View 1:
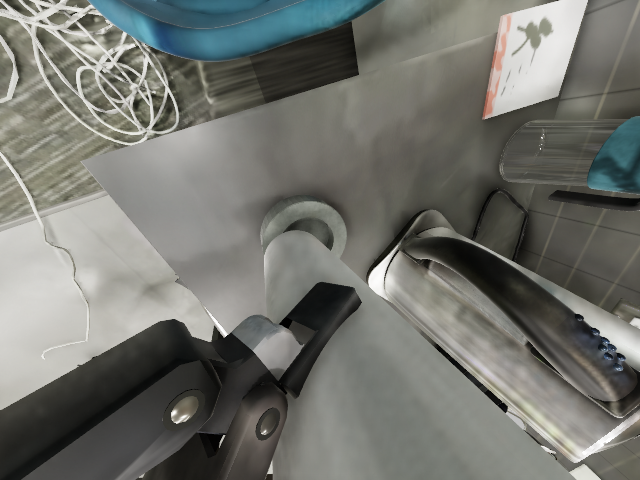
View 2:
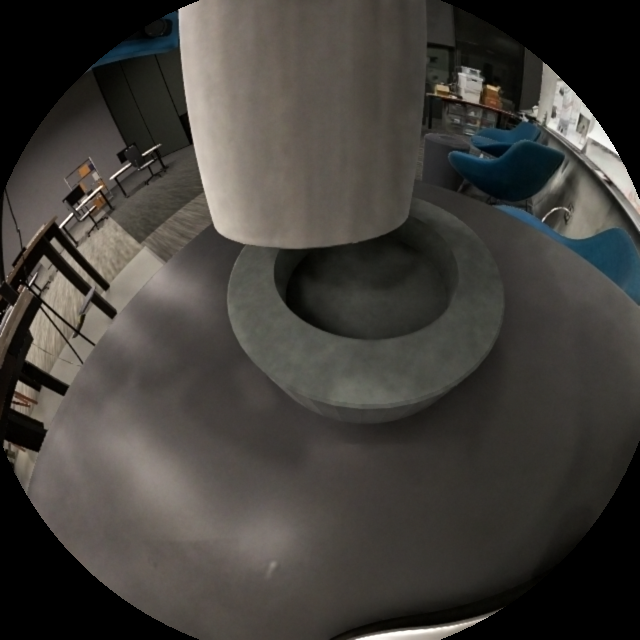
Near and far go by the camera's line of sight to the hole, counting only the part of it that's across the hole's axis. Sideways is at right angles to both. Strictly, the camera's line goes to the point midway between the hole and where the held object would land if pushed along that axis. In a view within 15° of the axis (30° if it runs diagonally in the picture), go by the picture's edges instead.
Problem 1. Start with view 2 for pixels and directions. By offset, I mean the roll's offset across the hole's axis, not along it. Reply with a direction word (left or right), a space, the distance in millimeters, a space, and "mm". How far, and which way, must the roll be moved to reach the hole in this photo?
right 16.8 mm

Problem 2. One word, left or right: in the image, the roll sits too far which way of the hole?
left

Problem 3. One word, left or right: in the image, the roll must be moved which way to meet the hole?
right

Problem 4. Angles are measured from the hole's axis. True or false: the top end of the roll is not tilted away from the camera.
False

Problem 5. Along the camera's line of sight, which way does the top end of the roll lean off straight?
Away from the camera

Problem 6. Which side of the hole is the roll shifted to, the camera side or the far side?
The far side, 11.5 mm.

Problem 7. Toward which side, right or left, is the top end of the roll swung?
right

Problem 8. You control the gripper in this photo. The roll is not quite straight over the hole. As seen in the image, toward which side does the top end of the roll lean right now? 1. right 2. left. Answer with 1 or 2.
1

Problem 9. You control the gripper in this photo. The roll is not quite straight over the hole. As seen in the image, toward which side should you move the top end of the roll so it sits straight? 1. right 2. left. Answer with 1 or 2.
2
